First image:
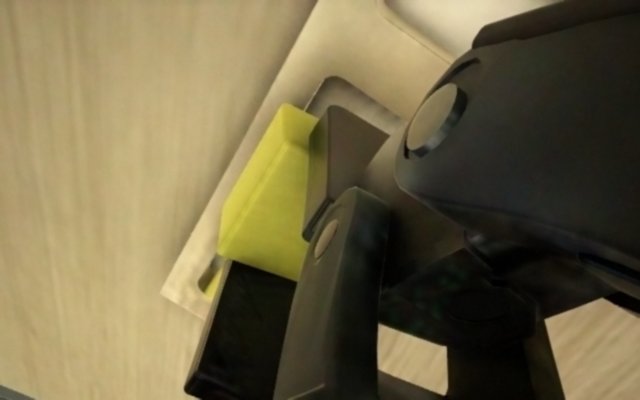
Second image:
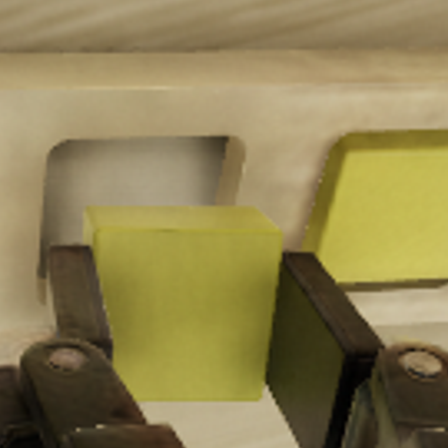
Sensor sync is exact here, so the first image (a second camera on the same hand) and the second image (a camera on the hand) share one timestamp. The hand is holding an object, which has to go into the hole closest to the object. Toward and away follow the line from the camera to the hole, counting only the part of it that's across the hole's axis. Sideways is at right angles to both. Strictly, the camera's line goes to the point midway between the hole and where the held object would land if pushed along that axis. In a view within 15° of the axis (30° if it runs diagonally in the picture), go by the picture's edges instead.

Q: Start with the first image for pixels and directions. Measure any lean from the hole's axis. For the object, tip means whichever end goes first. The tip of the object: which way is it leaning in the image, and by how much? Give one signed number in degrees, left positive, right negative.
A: 19°
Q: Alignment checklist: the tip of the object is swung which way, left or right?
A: left
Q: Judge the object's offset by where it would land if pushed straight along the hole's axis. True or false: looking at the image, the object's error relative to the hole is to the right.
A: False
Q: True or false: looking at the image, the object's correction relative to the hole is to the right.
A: True
